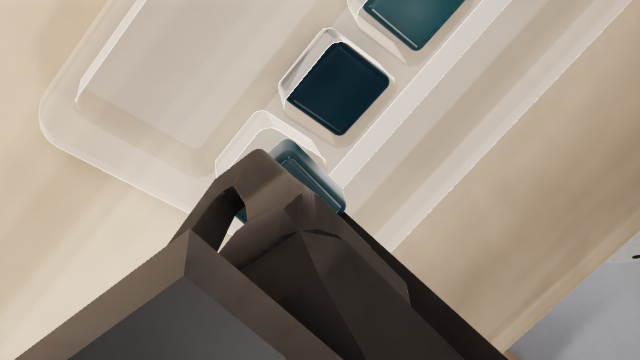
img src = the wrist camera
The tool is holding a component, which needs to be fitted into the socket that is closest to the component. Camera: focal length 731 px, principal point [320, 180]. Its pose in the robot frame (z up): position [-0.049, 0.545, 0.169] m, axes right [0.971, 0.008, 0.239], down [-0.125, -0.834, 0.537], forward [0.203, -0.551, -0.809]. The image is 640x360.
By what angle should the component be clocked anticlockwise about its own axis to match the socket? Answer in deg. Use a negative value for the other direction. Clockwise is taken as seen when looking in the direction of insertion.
+9
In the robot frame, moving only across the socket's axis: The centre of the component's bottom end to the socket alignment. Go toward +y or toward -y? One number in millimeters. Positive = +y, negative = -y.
-7.2
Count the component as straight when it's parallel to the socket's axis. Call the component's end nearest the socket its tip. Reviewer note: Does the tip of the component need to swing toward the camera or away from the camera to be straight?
The tip needs to swing 9° toward the camera.
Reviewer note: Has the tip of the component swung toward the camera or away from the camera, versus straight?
The tip has swung 9° away from the camera.
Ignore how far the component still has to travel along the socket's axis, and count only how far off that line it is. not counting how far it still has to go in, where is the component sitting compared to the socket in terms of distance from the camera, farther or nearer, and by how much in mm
nearer, 6.9 mm
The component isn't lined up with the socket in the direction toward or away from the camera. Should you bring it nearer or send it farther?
Farther
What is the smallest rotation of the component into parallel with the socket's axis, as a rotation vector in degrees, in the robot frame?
[6, 10, 0]
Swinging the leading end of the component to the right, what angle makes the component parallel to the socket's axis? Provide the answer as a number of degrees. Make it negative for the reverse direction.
-8
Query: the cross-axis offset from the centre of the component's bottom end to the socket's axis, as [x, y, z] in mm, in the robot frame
[-0.2, -7.2, 0.0]
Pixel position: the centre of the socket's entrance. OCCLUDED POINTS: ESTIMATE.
[272, 177]
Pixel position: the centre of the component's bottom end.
[285, 188]
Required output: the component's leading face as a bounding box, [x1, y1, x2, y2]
[224, 132, 345, 240]
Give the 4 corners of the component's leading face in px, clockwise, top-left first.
[224, 187], [287, 132], [345, 189], [283, 240]
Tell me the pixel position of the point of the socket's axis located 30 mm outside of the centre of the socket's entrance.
[297, 248]
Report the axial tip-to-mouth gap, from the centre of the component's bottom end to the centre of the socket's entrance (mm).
16.2 mm
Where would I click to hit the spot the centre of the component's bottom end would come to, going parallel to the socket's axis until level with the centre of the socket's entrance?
[272, 153]
